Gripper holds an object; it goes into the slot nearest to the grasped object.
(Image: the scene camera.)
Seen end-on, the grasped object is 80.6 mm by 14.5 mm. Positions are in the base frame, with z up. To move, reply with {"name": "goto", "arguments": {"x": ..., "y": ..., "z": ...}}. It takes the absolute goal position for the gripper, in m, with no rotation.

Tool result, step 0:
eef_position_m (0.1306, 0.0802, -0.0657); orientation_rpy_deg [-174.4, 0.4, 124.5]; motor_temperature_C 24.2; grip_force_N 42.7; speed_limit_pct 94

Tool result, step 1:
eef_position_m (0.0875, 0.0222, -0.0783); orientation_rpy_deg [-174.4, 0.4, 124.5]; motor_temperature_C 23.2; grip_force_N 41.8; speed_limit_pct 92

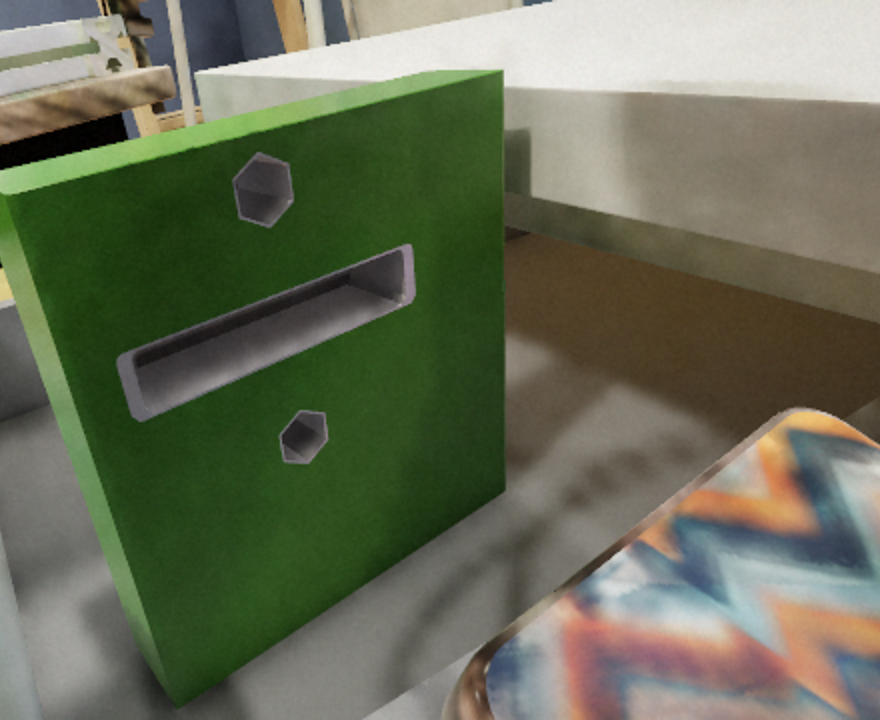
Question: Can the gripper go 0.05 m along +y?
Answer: {"name": "goto", "arguments": {"x": 0.0875, "y": 0.0722, "z": -0.0783}}
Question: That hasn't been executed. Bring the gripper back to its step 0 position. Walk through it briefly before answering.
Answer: Now at (0.0875, 0.0222, -0.0783)
Move by (0.0431, 0.0580, 0.0126)
x: 0.0875 + 0.0431 = 0.1306
y: 0.0222 + 0.0580 = 0.0802
z: -0.0783 + 0.0126 = -0.0657
Answer: {"name": "goto", "arguments": {"x": 0.1306, "y": 0.0802, "z": -0.0657}}
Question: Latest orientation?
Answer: [-174.4, 0.4, 124.5]
